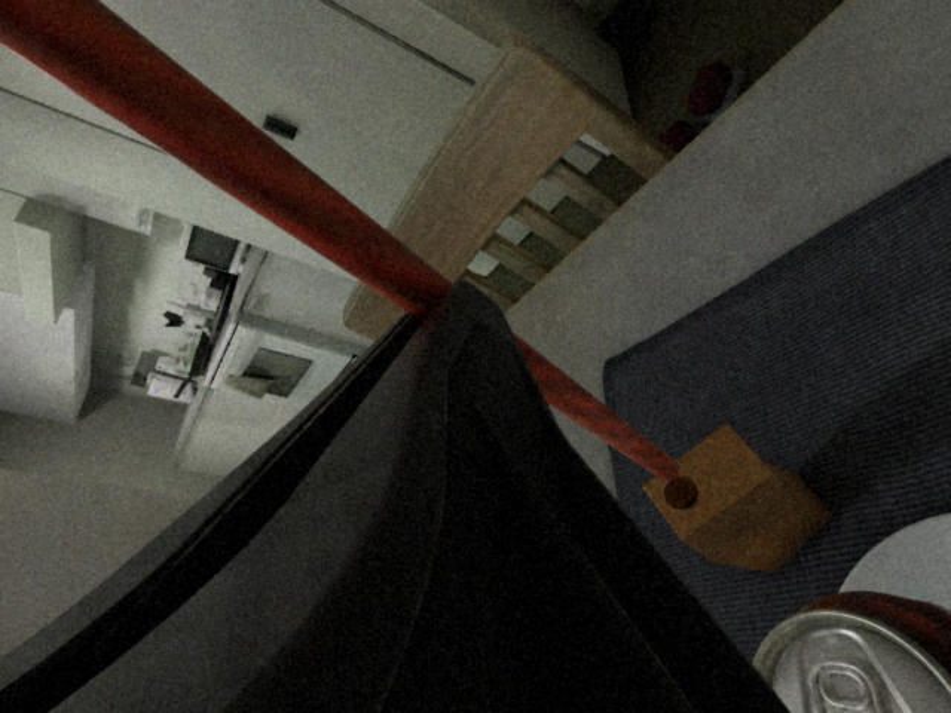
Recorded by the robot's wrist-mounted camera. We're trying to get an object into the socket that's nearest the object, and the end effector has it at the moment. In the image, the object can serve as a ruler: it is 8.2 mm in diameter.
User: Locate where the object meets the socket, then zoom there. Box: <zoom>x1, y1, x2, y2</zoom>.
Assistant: <zoom>630, 420, 780, 570</zoom>
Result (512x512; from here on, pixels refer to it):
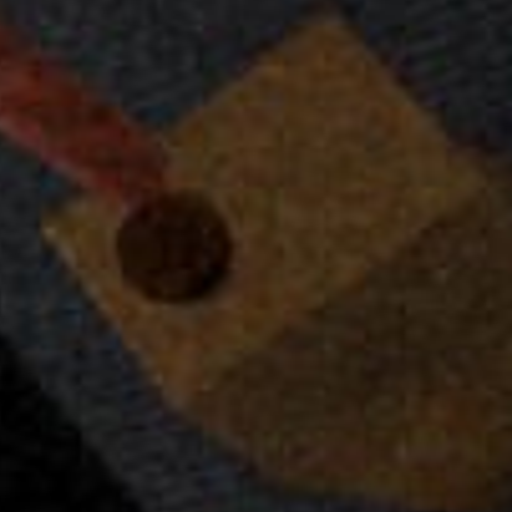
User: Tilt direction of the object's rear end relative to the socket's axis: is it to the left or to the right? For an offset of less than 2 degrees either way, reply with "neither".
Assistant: neither
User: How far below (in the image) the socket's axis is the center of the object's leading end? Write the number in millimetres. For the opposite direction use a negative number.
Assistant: 2.1
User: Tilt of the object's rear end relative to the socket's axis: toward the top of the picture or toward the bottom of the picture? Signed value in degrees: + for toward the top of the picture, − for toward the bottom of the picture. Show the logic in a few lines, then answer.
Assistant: Leading end at [128, 168]
30 mm back along its center line: [45, 108]
If it were straight, that would be at [34, 78]
The difference has a component of 30.7 px toward the bottom of the picture
At about 9.86 px/mm, that's 30.7 / 9.86 = 3.1 mm
Its rear end leans asin(3.1 / 30) = 6° that way, so its leading end points toward the top of the picture
=> -6
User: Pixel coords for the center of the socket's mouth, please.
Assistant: [172, 247]
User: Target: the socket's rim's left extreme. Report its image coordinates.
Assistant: [116, 257]
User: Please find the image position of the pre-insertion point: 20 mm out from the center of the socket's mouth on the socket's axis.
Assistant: [123, 203]
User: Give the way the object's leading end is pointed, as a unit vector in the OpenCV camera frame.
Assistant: [0.53, 0.35, 0.78]
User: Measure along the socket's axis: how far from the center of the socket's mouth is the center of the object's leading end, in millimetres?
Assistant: 37.2 mm
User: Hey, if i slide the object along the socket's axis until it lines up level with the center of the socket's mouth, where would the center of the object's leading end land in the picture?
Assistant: [221, 257]
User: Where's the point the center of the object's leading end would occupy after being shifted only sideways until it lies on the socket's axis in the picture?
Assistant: [75, 159]
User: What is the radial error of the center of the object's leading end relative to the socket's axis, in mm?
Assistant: 5.9
